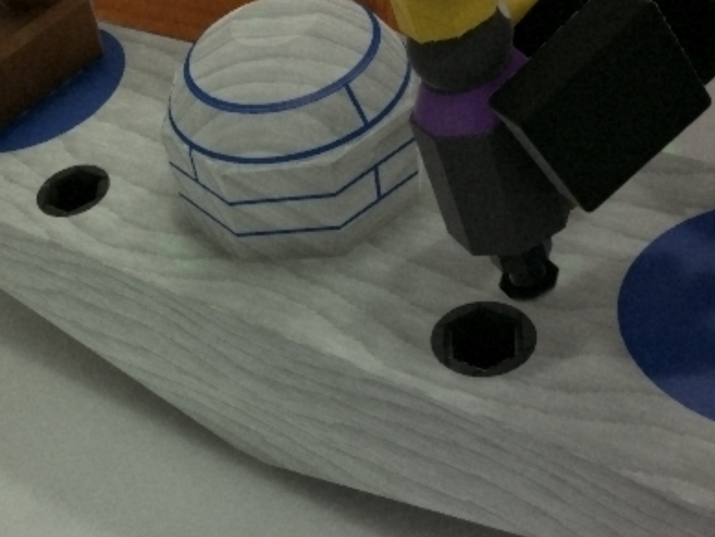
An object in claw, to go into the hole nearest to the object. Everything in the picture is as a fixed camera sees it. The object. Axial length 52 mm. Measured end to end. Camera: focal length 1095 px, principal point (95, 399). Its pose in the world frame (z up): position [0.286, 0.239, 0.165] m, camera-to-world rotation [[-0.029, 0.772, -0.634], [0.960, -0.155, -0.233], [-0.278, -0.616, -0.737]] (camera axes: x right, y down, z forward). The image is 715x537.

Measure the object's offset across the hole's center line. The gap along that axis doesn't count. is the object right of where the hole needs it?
yes
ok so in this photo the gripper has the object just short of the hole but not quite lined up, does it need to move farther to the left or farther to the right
farther to the left
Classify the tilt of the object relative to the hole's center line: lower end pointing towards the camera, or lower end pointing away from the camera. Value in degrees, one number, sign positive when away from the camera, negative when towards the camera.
0
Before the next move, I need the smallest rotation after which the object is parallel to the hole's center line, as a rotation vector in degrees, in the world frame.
[-11, 3, 0]
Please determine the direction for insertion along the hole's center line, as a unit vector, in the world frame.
[0.00, 0.00, -1.00]
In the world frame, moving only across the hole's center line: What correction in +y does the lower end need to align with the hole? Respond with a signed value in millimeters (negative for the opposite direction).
-6
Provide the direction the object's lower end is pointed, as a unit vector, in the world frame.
[0.04, 0.19, -0.98]
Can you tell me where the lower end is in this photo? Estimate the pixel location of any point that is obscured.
(532, 289)
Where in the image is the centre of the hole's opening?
(482, 338)
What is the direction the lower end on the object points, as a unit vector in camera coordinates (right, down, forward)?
[0.46, 0.61, 0.65]
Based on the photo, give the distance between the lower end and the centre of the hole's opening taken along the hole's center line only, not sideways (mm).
9
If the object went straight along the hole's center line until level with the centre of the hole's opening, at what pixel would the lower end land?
(531, 334)
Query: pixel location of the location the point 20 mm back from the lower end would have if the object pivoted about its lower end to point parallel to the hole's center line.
(535, 172)
